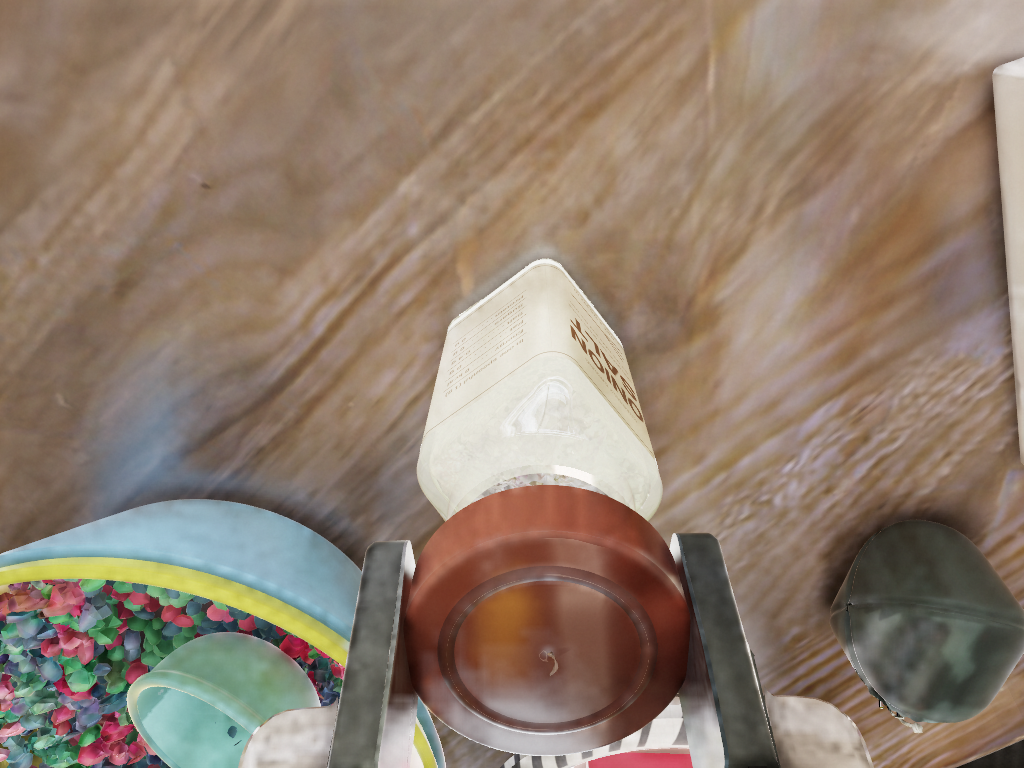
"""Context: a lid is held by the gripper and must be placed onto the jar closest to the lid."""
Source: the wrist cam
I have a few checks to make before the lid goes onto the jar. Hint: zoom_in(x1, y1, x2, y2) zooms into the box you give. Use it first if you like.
zoom_in(340, 210, 850, 720)
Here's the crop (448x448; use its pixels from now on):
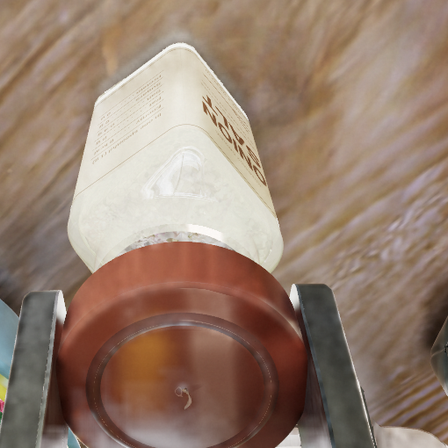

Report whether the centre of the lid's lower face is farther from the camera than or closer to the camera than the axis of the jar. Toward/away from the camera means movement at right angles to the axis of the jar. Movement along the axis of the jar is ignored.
Closer

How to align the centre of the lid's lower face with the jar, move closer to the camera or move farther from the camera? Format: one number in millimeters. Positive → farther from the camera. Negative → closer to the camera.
6
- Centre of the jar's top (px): [177, 296]
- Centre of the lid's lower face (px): [180, 341]
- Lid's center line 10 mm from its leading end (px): [181, 380]
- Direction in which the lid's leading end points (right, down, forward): [0.01, -0.43, 0.90]
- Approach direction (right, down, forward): [0.01, -0.45, 0.90]
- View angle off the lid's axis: 41 degrees
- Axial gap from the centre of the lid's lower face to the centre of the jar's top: 21 mm
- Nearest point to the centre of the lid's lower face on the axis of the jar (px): [180, 366]
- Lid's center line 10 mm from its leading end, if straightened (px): [181, 381]
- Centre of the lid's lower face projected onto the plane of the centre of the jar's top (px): [177, 273]
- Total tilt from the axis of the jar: 1 degree
